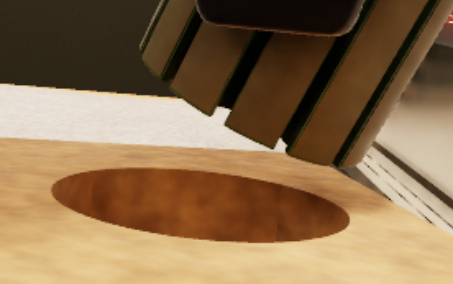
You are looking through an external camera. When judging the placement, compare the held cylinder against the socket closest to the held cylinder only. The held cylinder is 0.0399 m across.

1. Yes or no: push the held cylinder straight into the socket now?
No. Swing the held cylinder's upper end 21 degrees left and 9 degrees farther from the camera, pivoting on its lower end. Move the held cylinder 6 mm left and 15 mm closer to the camera. Then push it straight in.
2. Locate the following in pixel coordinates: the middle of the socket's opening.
[198, 200]
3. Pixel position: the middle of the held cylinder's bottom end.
[250, 100]
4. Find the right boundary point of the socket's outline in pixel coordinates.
[349, 216]
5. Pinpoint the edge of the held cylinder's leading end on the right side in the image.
[361, 154]
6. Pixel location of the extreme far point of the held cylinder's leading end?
[257, 72]
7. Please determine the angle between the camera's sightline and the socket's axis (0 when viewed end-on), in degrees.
77 degrees
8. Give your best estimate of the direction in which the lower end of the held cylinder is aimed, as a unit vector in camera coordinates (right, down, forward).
[-0.41, 0.84, 0.36]
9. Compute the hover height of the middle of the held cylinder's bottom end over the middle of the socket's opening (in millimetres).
14 mm
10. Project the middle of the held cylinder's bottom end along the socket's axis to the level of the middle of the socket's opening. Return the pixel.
[241, 184]
